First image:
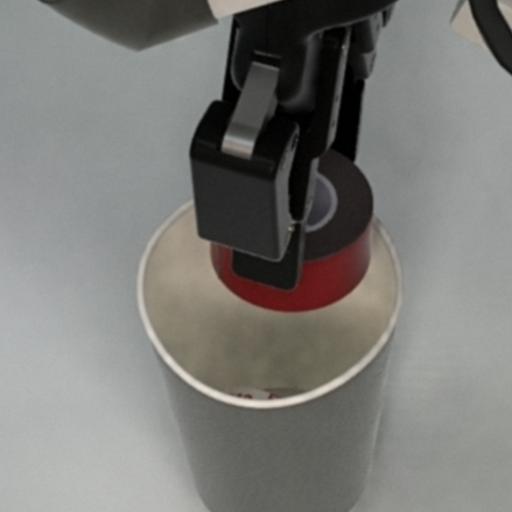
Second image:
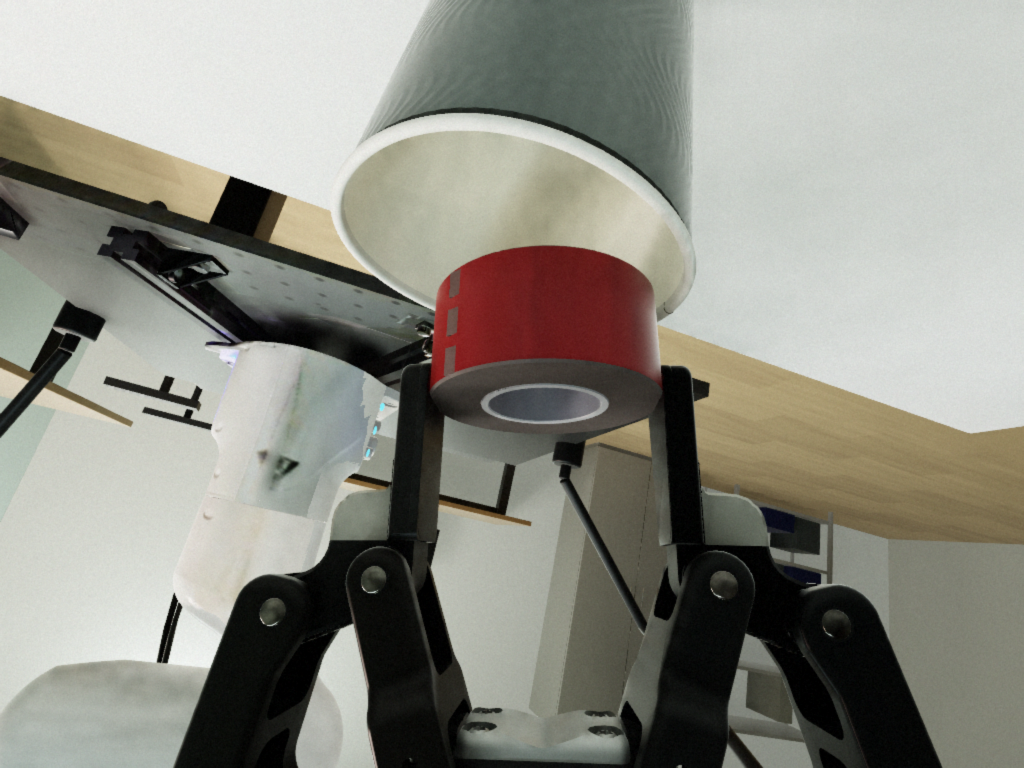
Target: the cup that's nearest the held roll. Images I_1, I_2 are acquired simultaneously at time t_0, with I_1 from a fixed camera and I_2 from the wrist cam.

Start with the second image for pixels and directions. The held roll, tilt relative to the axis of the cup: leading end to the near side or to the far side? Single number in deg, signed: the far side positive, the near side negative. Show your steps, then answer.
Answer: Leading end at (543, 307)
20 mm back along its center line: (543, 383)
If it were straight, that would be at (527, 382)
The difference has a component of 1.3 px to the near side
At about 1.38 px/mm, that's 1.3 / 1.38 = 0.9 mm
Its rear end leans asin(0.9 / 20) = 3° that way, so its leading end points to the far side
Answer: 3
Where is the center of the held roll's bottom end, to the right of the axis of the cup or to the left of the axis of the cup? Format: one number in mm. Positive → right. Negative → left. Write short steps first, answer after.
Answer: Leading end at (543, 307), cup at (508, 262)
Gap along the axis ≈ 8.8 mm
Pushed straight in, it lands at (549, 276)
Its miss has a component of 43.0 px right
Scale that way ≈ 4.01 px/mm
Offset = 43.0 / 4.01 = 10.7 mm
Answer: 10.7
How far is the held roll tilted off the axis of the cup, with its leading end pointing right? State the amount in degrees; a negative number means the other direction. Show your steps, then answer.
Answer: Leading end at (543, 307)
20 mm back along its center line: (543, 383)
If it were straight, that would be at (527, 382)
The difference has a component of 15.6 px right
At about 4.27 px/mm, that's 15.6 / 4.27 = 3.7 mm
Its rear end leans asin(3.7 / 20) = 11° that way, so its leading end points left
Answer: -11
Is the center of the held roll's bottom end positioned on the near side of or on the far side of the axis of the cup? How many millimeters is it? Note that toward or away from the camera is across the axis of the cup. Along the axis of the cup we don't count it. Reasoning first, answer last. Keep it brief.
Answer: The second image: leading end at (543, 307), cup at (508, 262)
The first image: leading end at (289, 251), cup at (270, 287)
Let g be the gap along the axis, d the offset away from the second image's camera, and s the offset to the right in the second image
s ≈ 10.7 mm
In the second image it looks 8.4 mm out along the axis: 0.86 g + 0.51 d - 0.02 s = 8.4
In the first image it looks 7.2 mm across the axis (right is positive): 0.86 d + 0.5 s = 7.2
Solving: g = 8.7 mm, d = 2.2 mm
Answer: far side, 2.2 mm
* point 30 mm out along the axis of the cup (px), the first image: (267, 242)
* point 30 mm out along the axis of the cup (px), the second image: (481, 374)
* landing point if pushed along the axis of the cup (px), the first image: (290, 264)
